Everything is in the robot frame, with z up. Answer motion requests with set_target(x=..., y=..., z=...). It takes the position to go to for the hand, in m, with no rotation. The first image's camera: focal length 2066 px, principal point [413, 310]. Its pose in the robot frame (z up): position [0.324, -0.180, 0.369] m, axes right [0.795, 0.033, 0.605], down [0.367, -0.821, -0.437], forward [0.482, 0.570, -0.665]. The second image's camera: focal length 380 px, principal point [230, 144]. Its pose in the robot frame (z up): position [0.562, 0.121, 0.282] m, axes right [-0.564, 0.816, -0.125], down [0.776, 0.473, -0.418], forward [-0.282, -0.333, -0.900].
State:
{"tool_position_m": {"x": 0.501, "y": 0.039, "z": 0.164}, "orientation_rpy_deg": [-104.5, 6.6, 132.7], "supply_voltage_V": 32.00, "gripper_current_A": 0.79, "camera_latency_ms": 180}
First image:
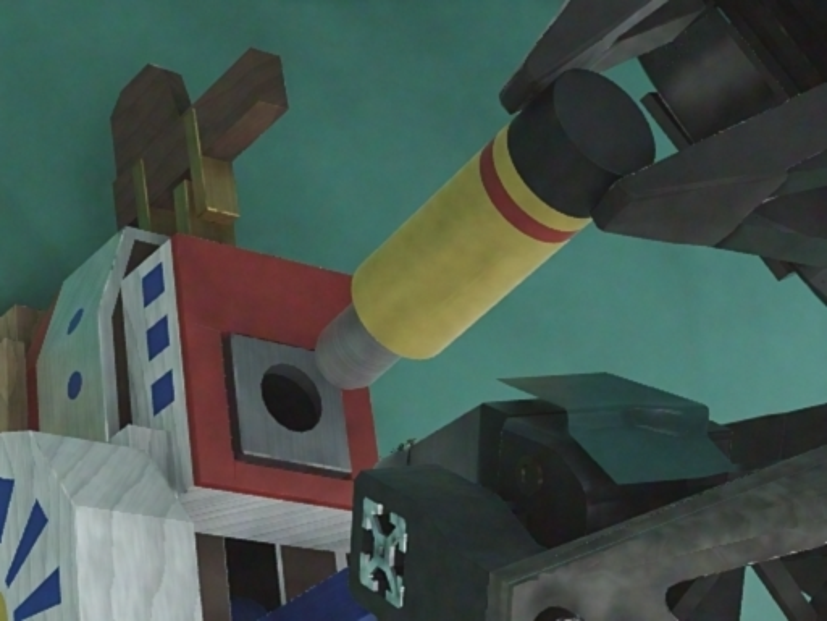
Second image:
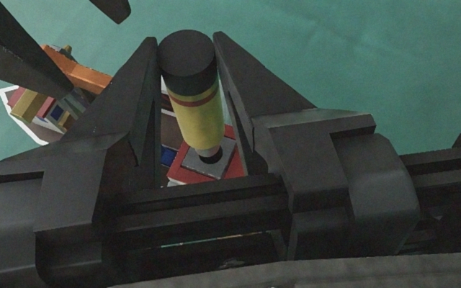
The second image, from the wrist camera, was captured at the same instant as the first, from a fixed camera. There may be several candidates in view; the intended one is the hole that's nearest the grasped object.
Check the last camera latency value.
180 ms
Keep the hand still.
set_target(x=0.501, y=0.039, z=0.164)
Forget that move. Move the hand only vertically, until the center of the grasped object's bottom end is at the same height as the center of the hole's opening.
set_target(x=0.501, y=0.039, z=0.150)
